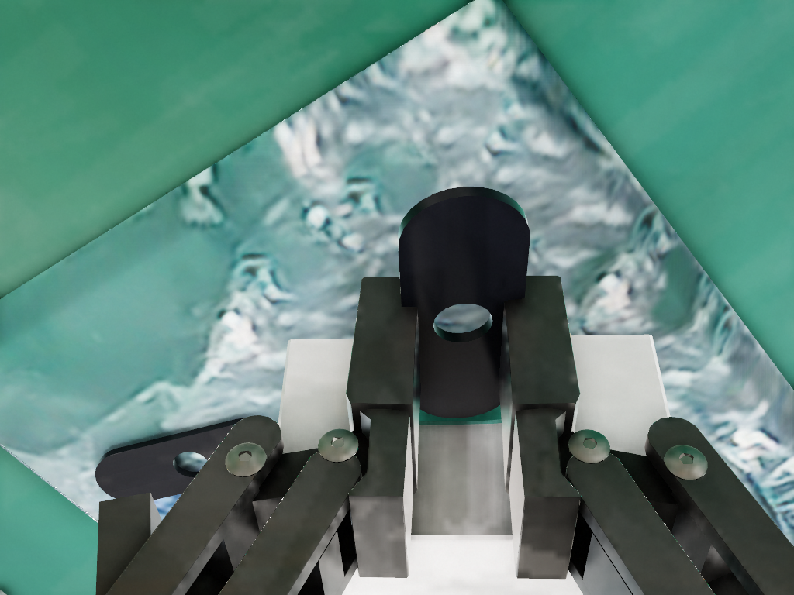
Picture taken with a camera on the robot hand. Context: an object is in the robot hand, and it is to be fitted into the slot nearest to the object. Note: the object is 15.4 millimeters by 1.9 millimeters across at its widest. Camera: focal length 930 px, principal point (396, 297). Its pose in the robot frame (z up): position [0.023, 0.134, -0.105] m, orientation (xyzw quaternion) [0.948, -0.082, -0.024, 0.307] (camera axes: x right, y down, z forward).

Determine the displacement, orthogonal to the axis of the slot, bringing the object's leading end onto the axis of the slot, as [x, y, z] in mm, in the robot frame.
[-0.6, 0.5, -1.9]
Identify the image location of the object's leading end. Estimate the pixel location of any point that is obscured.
(460, 413)
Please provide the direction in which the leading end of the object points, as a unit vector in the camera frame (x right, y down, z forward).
[0.04, 0.67, 0.74]
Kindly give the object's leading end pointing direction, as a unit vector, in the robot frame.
[-0.13, -0.97, -0.20]
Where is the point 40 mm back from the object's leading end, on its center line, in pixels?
(464, 208)
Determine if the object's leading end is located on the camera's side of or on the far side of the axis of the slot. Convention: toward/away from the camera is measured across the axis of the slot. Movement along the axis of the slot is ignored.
Camera's side
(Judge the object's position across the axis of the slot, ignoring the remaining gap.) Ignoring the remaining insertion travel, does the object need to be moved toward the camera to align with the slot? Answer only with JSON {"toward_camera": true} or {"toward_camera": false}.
{"toward_camera": false}
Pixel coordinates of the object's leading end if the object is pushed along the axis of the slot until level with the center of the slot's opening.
(460, 417)
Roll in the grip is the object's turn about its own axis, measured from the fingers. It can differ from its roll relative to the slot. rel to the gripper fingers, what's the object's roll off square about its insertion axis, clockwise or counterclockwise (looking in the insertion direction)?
counterclockwise
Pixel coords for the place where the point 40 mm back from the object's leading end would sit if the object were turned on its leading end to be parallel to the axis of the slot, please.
(465, 206)
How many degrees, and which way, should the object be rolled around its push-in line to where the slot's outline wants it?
4° clockwise.
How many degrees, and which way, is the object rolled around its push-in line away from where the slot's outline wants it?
4° counterclockwise.
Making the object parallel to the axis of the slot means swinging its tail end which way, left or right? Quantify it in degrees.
0°
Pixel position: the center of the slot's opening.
(455, 406)
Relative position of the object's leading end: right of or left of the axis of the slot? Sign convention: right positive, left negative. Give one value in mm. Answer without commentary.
0.8
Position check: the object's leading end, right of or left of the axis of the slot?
Right
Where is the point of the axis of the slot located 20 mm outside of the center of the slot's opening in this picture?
(456, 316)
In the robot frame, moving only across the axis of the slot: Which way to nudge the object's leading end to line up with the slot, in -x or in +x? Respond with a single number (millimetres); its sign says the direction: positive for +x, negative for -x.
-0.6
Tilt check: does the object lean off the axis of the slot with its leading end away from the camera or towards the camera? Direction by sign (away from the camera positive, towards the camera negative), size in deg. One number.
0
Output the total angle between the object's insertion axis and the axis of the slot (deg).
0°
